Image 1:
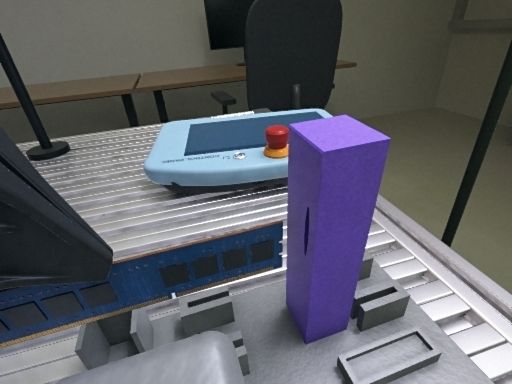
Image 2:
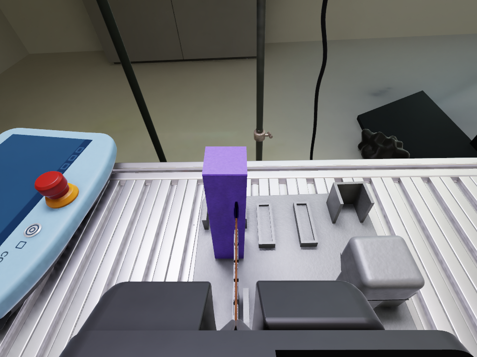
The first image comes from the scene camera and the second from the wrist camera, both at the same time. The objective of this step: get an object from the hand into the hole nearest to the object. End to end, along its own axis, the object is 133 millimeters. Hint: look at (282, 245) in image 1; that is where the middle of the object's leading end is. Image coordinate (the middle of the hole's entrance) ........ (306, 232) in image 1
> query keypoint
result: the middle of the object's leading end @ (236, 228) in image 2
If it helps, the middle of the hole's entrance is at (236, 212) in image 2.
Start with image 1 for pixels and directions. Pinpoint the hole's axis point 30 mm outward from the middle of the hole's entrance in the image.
(248, 248)

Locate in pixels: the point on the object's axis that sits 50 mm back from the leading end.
(178, 272)

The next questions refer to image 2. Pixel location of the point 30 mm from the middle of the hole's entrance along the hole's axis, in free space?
(236, 245)

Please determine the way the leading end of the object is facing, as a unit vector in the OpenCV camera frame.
[0.00, -0.74, 0.68]

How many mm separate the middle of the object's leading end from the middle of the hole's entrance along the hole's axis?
12.9 mm

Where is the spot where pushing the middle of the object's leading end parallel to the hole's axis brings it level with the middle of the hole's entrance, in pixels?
(236, 215)

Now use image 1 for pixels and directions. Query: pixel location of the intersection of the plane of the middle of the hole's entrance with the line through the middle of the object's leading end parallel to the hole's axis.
(306, 238)

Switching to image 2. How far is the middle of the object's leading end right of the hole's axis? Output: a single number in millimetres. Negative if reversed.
0.2

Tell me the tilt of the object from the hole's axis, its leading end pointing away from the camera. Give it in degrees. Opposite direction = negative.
0.4

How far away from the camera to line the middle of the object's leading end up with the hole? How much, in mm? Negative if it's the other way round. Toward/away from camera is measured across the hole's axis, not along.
-3.9

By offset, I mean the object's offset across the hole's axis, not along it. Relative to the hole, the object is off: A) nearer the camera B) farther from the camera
B

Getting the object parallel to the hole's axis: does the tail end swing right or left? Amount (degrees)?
right, 0.1°
